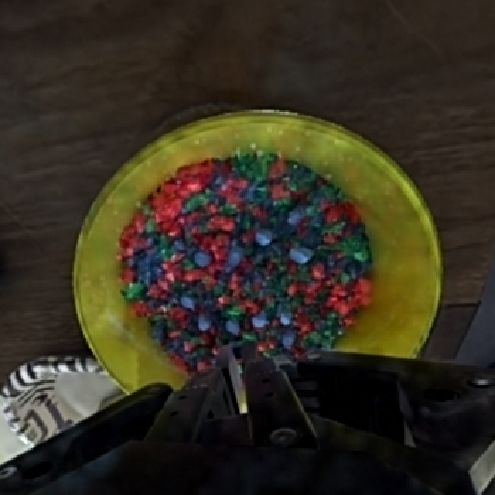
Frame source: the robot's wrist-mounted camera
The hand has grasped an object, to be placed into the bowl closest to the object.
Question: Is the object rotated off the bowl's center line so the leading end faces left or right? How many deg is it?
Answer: Unclear from this view: probably between 29° left and 3° right. I'd look again from closer, or from another side.
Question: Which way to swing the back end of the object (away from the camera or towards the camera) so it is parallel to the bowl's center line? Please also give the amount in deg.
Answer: Hard to tell from this view: probably between 18° towards and 14° away. I'd look again from closer, or from another side.
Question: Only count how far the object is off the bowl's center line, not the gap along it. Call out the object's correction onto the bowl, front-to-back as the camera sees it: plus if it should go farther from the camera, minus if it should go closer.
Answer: -3.5 mm
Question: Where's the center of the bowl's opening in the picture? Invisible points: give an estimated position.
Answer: (251, 332)
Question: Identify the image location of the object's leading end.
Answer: (238, 348)
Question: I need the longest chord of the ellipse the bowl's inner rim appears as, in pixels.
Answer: 355
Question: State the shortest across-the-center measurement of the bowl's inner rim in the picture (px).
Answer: 310
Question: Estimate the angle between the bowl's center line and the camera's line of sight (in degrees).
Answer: 35
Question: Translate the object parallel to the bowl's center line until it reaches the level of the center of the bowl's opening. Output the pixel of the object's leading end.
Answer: (238, 338)
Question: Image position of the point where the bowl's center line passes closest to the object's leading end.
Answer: (251, 342)
